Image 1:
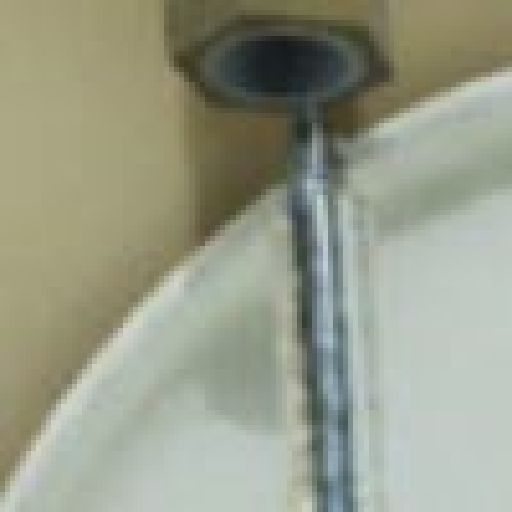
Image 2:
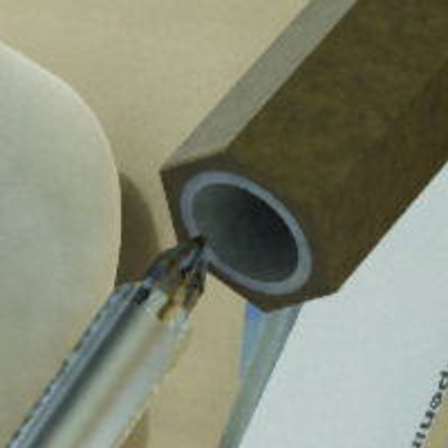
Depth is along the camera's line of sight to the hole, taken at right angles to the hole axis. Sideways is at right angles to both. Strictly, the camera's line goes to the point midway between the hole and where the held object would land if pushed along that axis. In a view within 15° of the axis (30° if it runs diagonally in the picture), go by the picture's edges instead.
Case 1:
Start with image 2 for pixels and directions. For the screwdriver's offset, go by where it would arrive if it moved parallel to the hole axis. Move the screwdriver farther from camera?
Yes

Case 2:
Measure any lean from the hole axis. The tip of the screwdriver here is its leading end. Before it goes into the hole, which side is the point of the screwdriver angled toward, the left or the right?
It's angled toward the left.

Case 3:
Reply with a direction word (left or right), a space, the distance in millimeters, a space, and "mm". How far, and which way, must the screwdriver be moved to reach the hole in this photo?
right 2.7 mm
